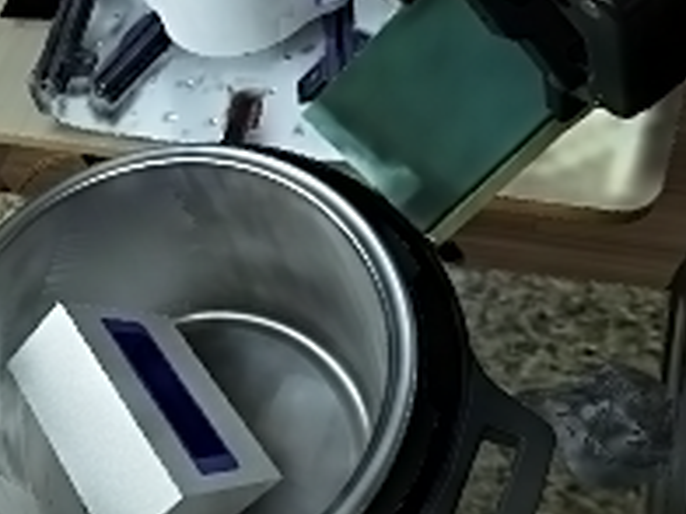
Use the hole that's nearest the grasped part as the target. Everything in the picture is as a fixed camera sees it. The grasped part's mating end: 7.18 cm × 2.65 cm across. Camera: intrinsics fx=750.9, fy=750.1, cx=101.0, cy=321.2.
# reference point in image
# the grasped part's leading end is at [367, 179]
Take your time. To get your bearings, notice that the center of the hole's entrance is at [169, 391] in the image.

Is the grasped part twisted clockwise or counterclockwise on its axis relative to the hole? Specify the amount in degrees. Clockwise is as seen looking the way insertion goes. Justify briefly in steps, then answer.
Across its leading end, its midline runs from [310, 125] to [431, 240]
Matched to the hole, that would run from [310, 125] to [432, 240]
So it's rolled about 1° clockwise
Final answer: Clockwise, 1°

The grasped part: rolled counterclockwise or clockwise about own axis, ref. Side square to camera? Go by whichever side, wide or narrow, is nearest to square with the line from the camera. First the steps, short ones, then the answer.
Across its leading end, its midline runs from [310, 125] to [431, 240]
Square to the camera, that would run from [301, 117] to [435, 243]
So it's rolled about 25° clockwise
Final answer: Clockwise

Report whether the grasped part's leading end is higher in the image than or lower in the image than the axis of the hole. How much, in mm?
Higher, 4.7 mm
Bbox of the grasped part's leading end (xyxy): [298, 114, 440, 247]
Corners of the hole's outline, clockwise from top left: [111, 330], [146, 334], [228, 454], [195, 458]
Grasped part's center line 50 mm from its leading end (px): [471, 77]
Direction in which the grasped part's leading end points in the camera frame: [-0.63, 0.68, 0.37]
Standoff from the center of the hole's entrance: 126.6 mm
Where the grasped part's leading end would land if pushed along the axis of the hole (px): [162, 383]
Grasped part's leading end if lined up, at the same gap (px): [376, 188]
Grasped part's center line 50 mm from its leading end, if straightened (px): [471, 76]
